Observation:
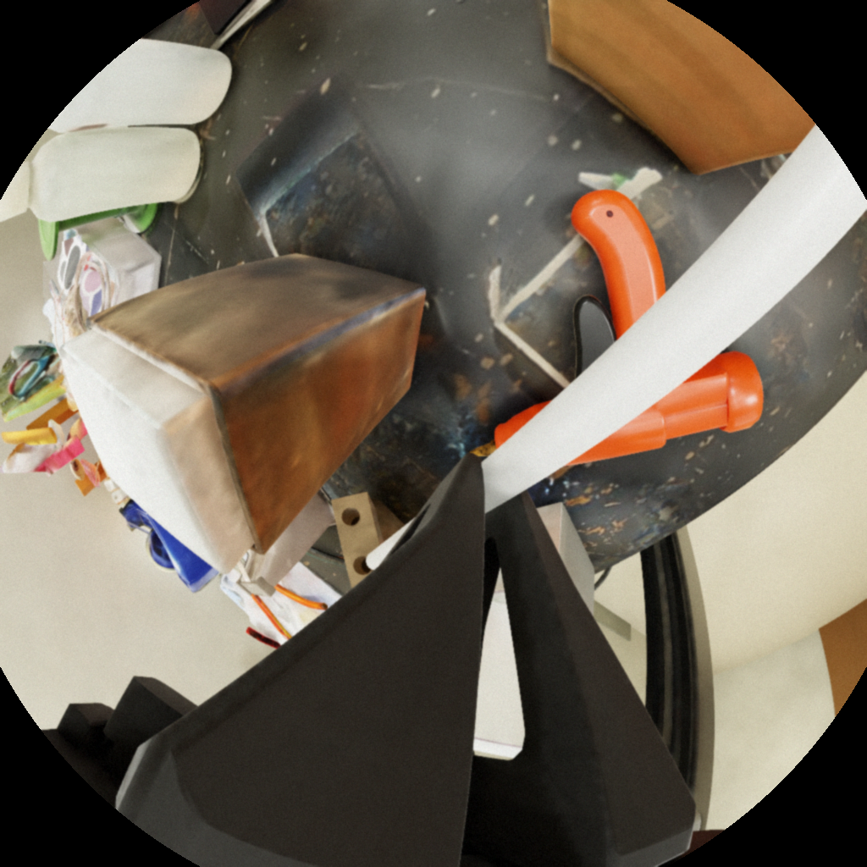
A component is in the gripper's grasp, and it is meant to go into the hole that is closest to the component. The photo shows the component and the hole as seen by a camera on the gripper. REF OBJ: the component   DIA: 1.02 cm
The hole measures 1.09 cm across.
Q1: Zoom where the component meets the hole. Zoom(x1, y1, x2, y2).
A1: zoom(340, 520, 440, 620)
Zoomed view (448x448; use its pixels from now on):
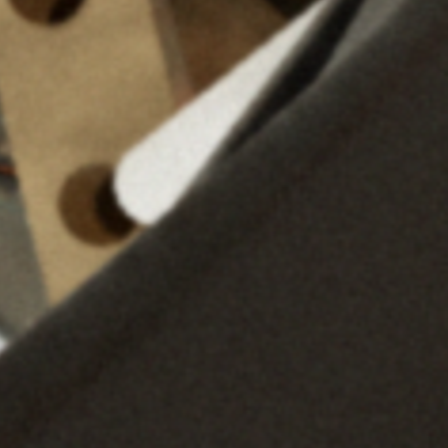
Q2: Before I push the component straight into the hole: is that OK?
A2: Not yet. Swing the component's rear end 17° to the left and 8° toward the bottom of the picture, pivoting on its leading end. Shift the component 7.9 mm to the left and 2.9 mm toward the bottom of the picture. Then push it straight in.
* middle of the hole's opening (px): x=100, y=205
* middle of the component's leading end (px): x=154, y=185
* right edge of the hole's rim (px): x=142, y=207
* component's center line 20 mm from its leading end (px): x=192, y=161
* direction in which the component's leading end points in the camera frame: [-0.37, 0.47, 0.80]
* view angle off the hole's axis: 7°
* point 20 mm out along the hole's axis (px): x=79, y=205
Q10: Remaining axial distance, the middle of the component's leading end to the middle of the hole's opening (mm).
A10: Hard to tell when looking along the axis: probably 5 to 26 mm. A side view would settle it.
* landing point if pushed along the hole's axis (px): x=161, y=186
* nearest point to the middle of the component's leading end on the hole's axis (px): x=90, y=205
